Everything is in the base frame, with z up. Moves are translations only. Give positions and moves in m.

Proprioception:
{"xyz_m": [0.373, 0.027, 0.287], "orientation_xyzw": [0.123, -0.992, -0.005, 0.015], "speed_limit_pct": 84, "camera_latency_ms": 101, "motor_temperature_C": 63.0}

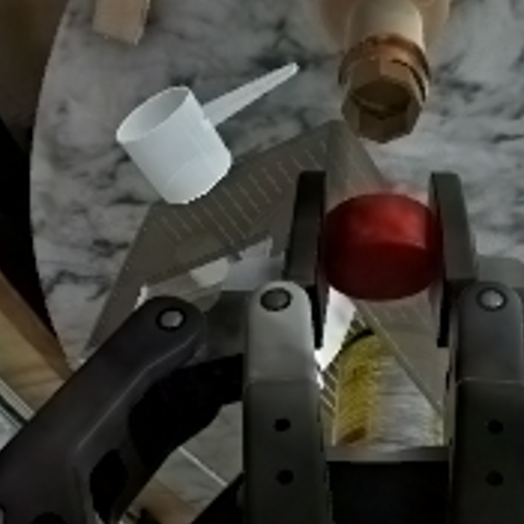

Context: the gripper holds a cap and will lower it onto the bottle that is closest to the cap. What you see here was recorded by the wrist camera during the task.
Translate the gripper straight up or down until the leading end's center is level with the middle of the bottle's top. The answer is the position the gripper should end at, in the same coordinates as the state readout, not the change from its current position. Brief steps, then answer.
Now at [0.373, 0.027, 0.287]
Move by [0.000, 0.000, -0.036]
x: 0.373 + 0.000 = 0.373
y: 0.027 + 0.000 = 0.027
z: 0.287 - 0.036 = 0.251
Answer: [0.373, 0.027, 0.251]
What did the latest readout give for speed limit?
84%
